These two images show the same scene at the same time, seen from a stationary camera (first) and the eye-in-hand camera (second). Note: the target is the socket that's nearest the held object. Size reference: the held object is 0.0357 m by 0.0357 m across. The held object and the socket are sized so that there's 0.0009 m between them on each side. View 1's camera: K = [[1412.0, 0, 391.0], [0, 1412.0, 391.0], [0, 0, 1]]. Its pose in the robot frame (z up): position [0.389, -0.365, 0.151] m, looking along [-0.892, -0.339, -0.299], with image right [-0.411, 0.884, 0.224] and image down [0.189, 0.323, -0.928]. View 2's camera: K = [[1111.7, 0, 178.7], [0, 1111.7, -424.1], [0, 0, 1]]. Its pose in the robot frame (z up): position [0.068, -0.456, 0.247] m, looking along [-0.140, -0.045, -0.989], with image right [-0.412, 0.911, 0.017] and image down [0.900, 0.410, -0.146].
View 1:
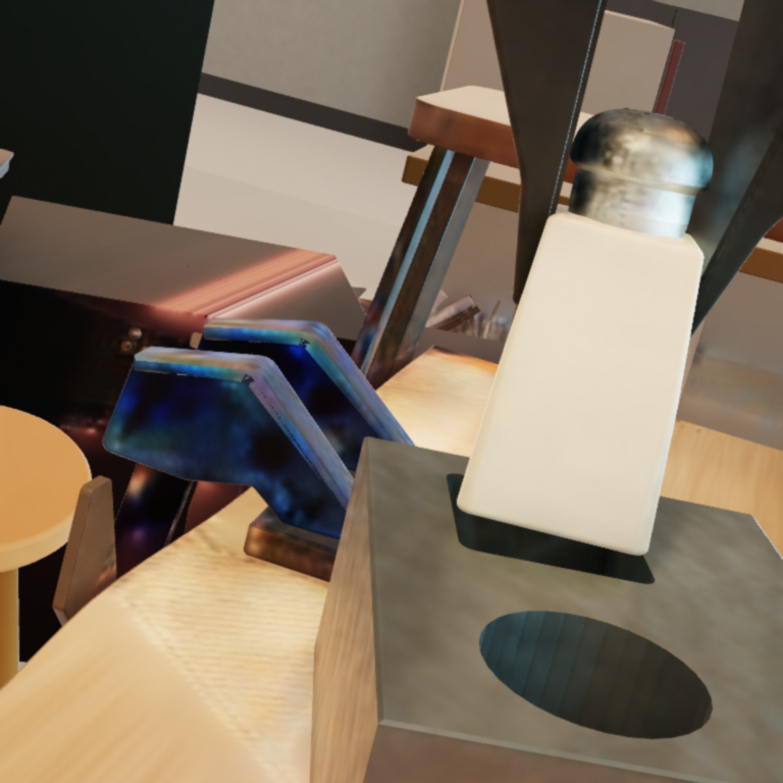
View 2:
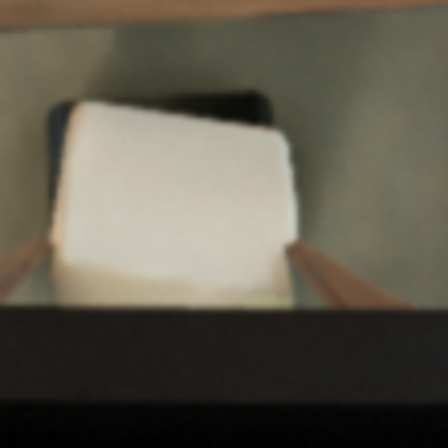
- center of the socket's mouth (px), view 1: (545, 525)
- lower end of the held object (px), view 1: (552, 507)
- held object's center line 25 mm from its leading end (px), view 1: (584, 384)
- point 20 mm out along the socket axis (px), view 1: (572, 430)
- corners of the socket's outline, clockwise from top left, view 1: (445, 471), (619, 506), (658, 586), (459, 547)
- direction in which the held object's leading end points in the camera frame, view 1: [-0.21, 0.95, 0.23]
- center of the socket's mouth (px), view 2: (163, 216)
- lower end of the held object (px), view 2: (164, 233)
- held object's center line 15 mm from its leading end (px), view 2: (164, 270)
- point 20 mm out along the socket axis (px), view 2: (164, 274)
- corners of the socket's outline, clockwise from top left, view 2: (45, 102), (270, 89), (284, 334), (52, 348)
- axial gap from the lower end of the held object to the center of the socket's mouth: 4.3 mm
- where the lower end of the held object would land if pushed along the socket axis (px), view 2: (164, 221)
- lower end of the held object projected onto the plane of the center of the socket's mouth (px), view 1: (546, 527)

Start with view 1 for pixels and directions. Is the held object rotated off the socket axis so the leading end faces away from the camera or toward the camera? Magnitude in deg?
toward, 4°

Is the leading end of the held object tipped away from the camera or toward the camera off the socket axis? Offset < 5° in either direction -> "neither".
neither

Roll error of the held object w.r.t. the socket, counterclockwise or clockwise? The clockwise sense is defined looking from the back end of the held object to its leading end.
clockwise

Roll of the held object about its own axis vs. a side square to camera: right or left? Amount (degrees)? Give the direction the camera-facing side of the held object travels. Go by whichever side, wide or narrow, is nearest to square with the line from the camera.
right, 3°

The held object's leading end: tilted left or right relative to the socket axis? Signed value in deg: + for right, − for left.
+1

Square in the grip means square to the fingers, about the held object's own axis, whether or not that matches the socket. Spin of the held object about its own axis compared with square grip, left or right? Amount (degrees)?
left, 8°

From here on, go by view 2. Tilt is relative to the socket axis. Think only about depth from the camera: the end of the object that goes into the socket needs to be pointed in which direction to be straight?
Toward the camera

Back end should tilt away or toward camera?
away

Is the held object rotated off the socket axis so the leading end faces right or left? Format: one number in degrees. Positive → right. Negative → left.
+1
